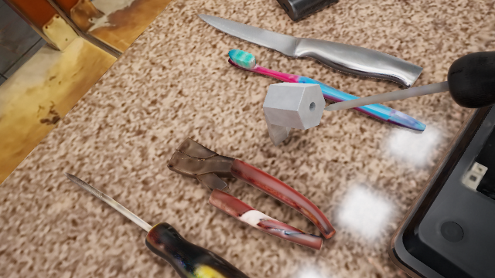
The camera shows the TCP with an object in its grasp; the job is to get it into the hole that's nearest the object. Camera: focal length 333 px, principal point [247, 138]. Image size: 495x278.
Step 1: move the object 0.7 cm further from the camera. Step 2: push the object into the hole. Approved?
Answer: No. That move goes the wrong way. Tilt the object's back end 13.9 deg toward the bottom of the picture and 7.3 deg further from the camera, pivoting on its leading end. Move the object 0.7 cm nearer to the camera. Then slide it straight in.
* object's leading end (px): [324, 108]
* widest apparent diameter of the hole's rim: 10 px
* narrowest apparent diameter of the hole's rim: 6 px
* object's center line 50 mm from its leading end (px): [397, 95]
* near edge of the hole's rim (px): [309, 106]
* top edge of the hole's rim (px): [313, 101]
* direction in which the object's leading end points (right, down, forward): [-0.62, 0.08, 0.78]
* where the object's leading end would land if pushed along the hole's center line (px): [318, 108]
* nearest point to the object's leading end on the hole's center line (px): [318, 107]
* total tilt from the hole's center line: 15.7 deg
